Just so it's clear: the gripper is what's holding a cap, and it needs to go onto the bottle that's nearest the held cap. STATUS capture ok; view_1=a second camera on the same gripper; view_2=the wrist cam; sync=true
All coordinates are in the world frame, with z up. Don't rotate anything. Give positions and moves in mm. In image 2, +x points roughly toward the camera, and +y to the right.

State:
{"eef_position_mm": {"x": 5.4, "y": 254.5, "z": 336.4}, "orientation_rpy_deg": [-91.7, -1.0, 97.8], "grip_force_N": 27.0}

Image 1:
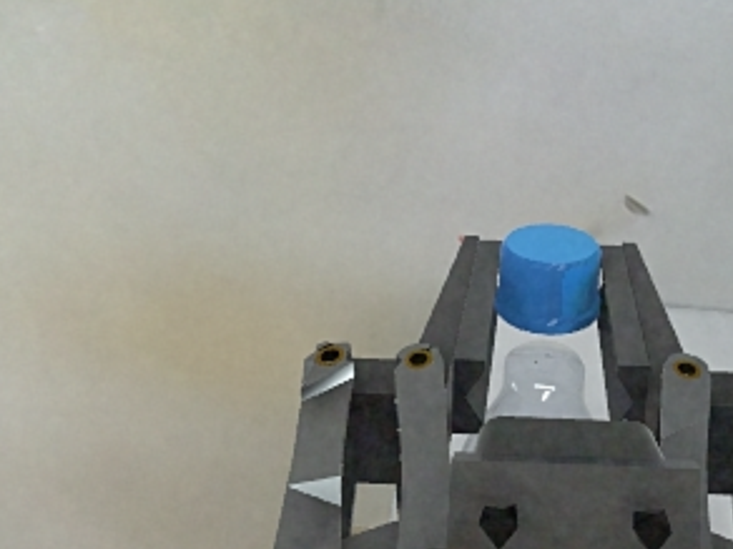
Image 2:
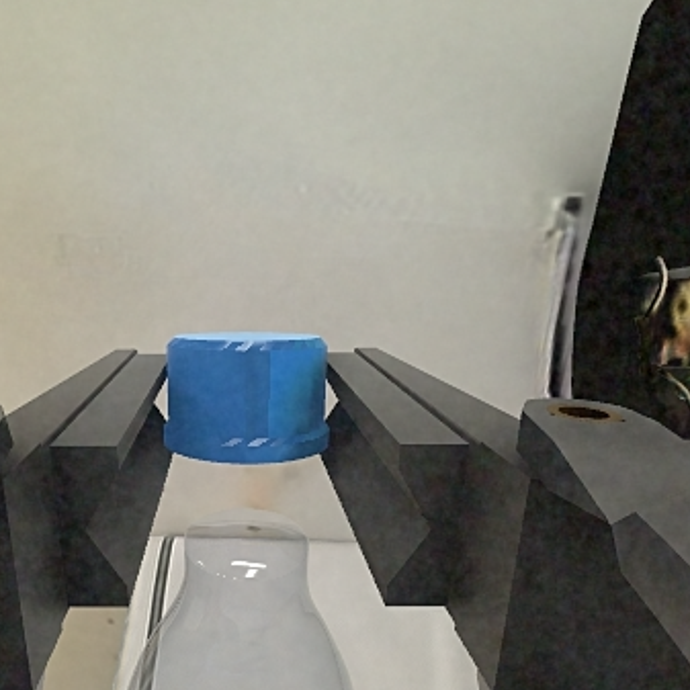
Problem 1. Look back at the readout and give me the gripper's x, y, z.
{"x": 5.4, "y": 254.5, "z": 336.4}
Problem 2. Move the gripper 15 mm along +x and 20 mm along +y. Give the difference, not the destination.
{"x": 15.0, "y": 20.0, "z": 0.0}
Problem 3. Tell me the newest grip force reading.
27.0 N
